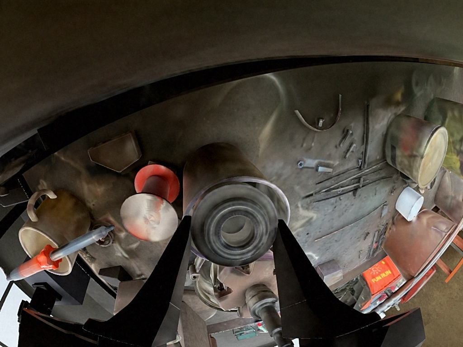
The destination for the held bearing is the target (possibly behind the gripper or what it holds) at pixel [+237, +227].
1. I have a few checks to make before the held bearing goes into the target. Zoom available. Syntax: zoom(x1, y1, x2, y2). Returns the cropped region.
zoom(80, 40, 340, 300)
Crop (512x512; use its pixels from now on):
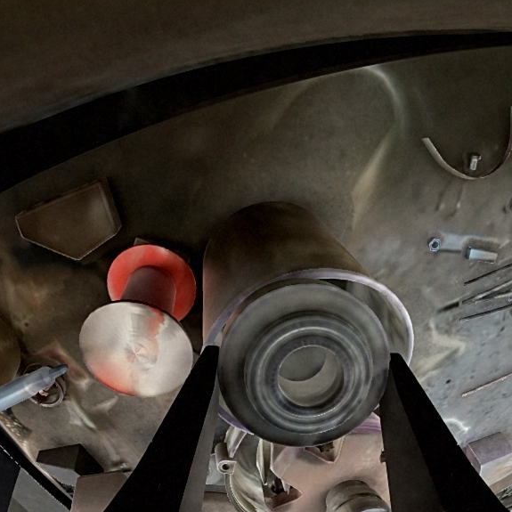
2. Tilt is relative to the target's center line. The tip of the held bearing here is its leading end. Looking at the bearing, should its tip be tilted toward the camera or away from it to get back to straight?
toward
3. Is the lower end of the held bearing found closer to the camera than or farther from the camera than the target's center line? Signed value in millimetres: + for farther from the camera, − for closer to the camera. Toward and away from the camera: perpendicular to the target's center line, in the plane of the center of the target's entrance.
-26
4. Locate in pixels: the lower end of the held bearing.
(298, 355)
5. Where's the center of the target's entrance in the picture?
(310, 369)
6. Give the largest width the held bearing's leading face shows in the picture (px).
156 px
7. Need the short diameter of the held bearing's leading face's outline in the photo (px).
146 px
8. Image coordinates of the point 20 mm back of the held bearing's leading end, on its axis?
(309, 376)
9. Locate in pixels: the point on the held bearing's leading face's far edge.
(323, 420)
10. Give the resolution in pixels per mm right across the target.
2.5
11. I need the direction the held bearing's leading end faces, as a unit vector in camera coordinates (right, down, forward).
[-0.14, -0.05, 0.99]
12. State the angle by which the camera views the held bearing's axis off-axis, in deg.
18.4 deg
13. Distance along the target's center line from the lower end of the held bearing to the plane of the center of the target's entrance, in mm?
20 mm
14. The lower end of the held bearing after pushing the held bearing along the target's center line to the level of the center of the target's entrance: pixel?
(287, 321)
